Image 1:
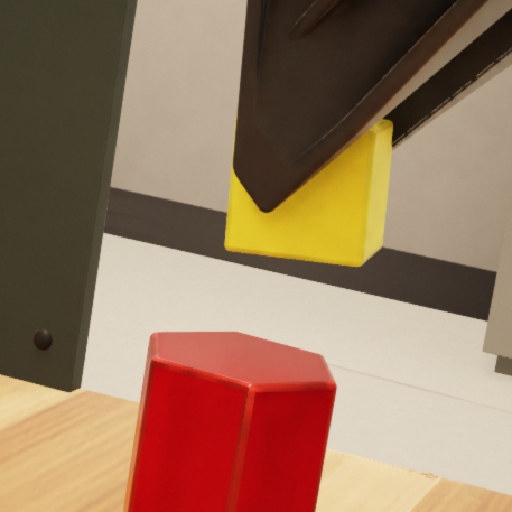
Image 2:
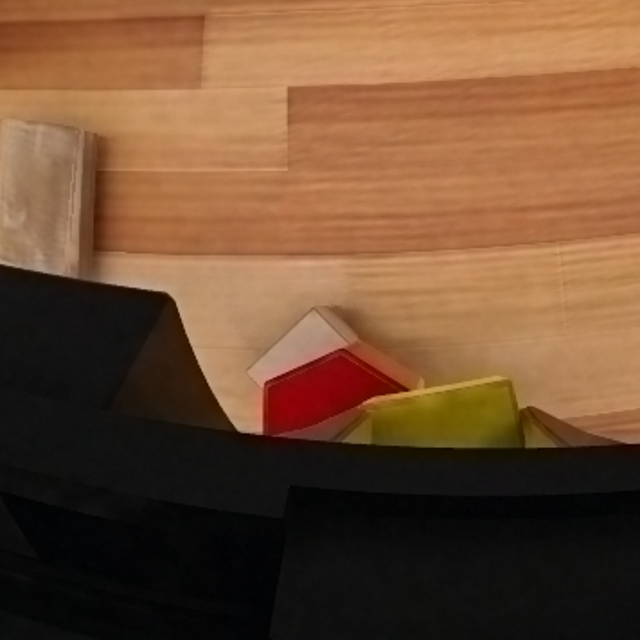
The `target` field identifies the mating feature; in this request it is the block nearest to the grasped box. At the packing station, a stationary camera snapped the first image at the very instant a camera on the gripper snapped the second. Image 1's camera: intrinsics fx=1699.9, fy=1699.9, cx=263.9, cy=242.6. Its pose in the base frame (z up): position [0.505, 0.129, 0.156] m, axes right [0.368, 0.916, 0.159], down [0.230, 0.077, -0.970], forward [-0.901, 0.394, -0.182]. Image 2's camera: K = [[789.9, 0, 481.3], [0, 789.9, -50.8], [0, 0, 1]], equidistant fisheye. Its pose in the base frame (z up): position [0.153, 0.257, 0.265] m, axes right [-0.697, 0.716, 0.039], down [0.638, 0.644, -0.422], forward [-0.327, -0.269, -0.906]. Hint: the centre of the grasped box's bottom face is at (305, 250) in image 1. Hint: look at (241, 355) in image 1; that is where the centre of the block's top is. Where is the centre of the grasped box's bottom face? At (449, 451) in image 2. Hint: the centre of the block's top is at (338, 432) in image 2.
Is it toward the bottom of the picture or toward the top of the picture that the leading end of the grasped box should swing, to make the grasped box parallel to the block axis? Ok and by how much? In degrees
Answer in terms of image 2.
up, 5°
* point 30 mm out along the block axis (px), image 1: (265, 211)
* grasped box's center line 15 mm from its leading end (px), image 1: (311, 181)
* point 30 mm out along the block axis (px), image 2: (318, 456)
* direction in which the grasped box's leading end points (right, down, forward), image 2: [-0.04, 0.49, 0.87]
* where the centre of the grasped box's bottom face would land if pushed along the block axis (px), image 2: (449, 436)
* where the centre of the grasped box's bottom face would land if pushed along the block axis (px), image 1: (290, 335)
